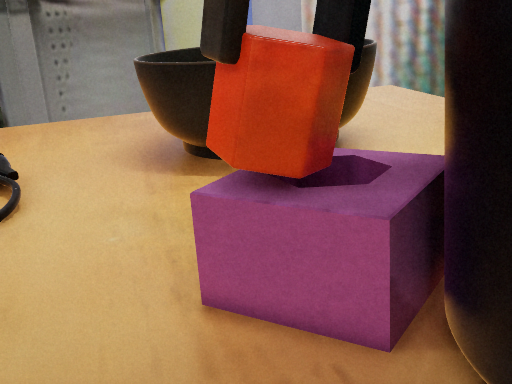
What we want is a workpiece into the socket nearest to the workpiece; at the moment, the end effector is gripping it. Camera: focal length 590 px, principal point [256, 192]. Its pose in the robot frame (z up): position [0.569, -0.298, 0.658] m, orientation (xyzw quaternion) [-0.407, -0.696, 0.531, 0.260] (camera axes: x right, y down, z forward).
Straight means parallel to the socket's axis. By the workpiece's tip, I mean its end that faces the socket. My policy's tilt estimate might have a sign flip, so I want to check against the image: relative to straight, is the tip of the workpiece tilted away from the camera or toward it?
The tip is tilted away from the camera.
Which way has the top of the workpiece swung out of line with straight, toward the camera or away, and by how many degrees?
Toward the camera, 2°
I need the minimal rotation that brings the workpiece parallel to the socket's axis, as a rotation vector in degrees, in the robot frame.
[12, 4, 0]
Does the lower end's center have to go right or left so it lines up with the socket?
right
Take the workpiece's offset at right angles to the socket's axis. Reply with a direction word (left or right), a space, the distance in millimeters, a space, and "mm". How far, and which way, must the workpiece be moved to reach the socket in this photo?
right 20.3 mm
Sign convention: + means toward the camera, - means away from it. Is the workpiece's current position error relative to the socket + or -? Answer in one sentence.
The error is +.
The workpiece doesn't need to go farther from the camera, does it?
Yes, it does.
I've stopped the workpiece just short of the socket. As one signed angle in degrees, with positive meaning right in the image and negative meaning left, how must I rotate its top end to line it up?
-13°
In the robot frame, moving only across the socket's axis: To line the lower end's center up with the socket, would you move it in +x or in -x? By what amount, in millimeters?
-x, 16.2 mm
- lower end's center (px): [268, 156]
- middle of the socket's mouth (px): [328, 170]
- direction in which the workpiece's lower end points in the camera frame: [-0.15, 0.93, 0.35]
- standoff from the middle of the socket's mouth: 7.7 mm
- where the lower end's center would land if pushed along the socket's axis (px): [269, 179]
